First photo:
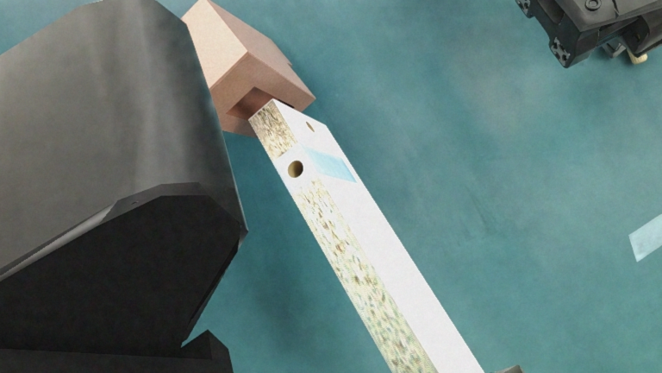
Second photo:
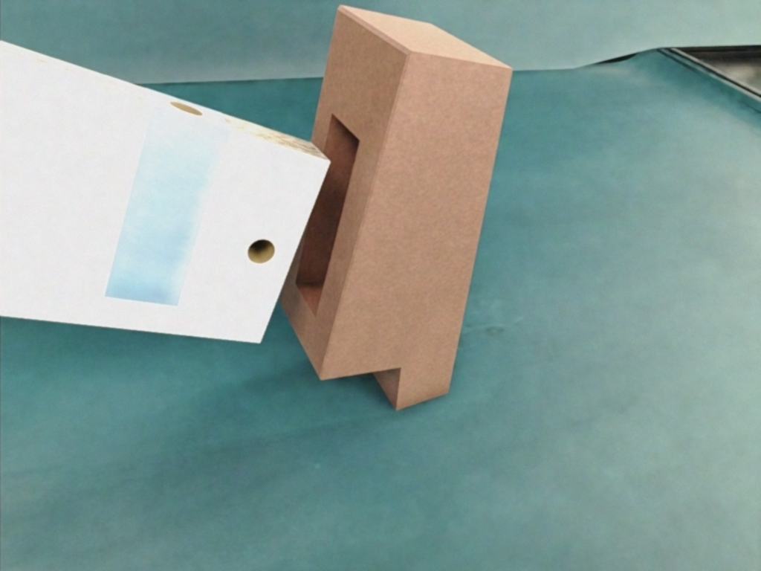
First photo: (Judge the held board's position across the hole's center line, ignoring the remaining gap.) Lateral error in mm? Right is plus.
6 mm
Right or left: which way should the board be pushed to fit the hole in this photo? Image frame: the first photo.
It should be pushed to the left.
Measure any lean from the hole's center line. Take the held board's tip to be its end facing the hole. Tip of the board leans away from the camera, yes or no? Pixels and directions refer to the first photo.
Yes
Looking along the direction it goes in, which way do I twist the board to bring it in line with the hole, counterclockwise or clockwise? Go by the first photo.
Twist it 5.7° clockwise.
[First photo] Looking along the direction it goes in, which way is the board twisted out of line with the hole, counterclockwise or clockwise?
It's twisted 5.7° counterclockwise out of line.
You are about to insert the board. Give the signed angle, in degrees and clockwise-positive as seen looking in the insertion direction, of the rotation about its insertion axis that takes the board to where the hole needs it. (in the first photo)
+5.7°
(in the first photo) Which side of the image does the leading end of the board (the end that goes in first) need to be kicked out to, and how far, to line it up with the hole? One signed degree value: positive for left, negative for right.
6.8°
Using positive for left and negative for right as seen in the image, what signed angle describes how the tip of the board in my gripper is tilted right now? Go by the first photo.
-6.8°
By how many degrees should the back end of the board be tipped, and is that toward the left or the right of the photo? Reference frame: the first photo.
6.8°, toward the right.
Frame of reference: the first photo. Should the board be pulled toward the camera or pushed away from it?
pulled
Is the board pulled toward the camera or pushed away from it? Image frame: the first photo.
pushed
